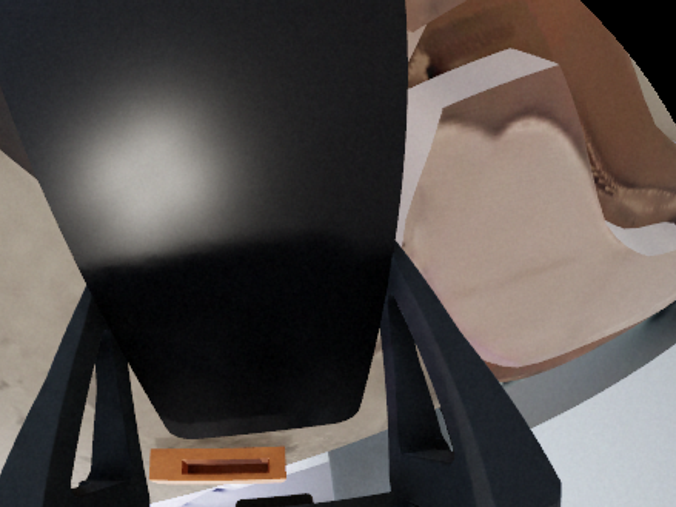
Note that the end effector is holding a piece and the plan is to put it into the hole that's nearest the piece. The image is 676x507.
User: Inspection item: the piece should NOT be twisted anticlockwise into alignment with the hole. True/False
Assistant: True

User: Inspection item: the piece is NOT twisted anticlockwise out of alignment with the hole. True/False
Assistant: False

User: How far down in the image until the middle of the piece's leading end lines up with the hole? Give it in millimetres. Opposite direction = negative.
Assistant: -6.1

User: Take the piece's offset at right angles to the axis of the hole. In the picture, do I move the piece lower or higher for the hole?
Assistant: Move it higher in the picture.

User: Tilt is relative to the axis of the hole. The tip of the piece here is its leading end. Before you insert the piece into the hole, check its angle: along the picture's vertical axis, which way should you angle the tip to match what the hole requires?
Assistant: Up

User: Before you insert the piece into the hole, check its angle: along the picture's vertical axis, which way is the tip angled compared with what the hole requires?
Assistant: Down

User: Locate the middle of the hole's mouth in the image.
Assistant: x=225, y=466

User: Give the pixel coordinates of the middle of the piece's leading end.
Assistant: x=263, y=421

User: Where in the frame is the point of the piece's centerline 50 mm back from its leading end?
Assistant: x=252, y=342

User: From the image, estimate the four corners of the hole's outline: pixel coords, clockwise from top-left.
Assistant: x=182, y=459, x=268, y=458, x=269, y=472, x=181, y=474

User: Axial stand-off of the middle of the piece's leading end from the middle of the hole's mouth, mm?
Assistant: Hard to tell from nearly end-on: roughly 159 to 194 mm. A side view would settle it.

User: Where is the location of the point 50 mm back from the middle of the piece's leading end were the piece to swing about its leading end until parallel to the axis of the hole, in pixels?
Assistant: x=267, y=377

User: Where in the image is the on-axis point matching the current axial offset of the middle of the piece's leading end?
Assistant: x=192, y=409

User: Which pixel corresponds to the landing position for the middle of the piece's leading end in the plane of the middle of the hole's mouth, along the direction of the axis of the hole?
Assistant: x=258, y=472
